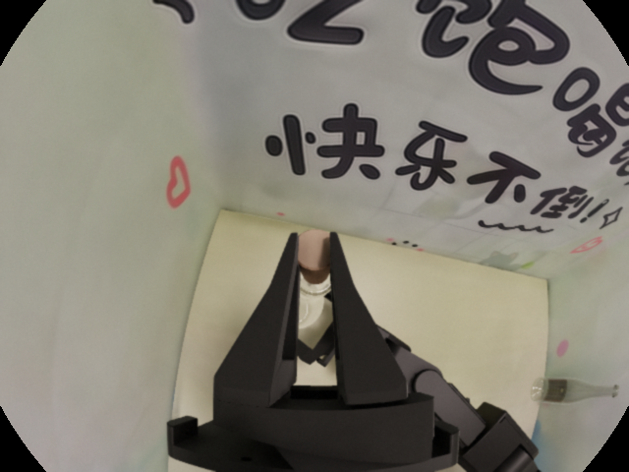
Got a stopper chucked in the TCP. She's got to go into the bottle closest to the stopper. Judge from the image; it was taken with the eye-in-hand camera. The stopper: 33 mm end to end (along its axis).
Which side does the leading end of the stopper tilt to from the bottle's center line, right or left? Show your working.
Leading end at [315, 272]
30 mm back along its center line: [315, 251]
If it were straight, that would be at [323, 259]
The difference has a component of 7.9 px left
At about 1.96 px/mm, that's 7.9 / 1.96 = 4.0 mm
Its top leans asin(4.0 / 30) = 8° that way, so its leading end points right
Answer: right

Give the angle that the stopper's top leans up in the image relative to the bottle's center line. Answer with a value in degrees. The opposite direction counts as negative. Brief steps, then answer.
Leading end at [315, 272]
30 mm back along its center line: [315, 251]
If it were straight, that would be at [323, 259]
The difference has a component of 8.4 px up in the image
At about 1.91 px/mm, that's 8.4 / 1.91 = 4.4 mm
Its top leans asin(4.4 / 30) = 8° that way, so its leading end points down in the image
Answer: 8
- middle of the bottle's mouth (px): [315, 273]
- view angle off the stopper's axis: 21°
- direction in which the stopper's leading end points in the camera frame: [0.01, 0.49, 0.87]
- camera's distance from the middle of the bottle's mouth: 15.5 cm

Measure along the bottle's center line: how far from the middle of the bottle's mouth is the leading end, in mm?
Unclear from nearly end-on: about 0 to 8 mm. A side view would help.
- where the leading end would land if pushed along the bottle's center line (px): [314, 272]
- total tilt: 11°
